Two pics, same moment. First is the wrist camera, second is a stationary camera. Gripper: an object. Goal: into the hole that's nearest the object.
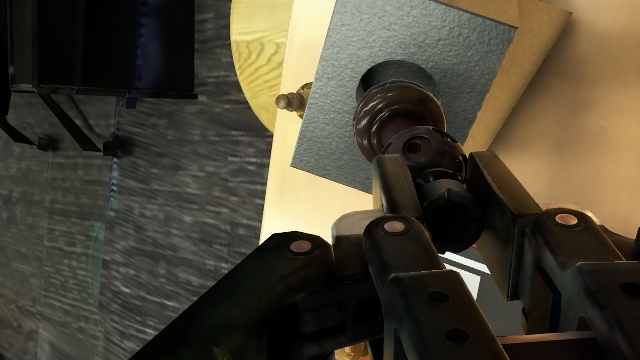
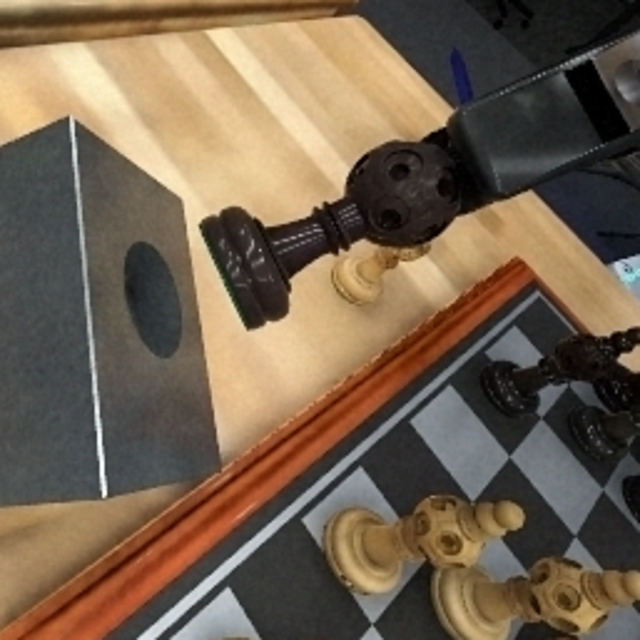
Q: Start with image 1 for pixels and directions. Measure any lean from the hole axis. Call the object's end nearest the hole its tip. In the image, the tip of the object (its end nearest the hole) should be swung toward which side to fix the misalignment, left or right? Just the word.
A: right
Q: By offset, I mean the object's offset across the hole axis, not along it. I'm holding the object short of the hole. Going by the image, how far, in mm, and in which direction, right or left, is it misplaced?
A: 1 mm, right
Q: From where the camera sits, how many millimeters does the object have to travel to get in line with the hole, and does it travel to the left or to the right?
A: 1 mm, to the left
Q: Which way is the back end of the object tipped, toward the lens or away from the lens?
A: Toward the lens
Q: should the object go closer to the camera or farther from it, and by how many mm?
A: farther from the camera, 1 mm
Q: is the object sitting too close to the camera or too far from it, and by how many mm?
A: too close to the camera, 1 mm
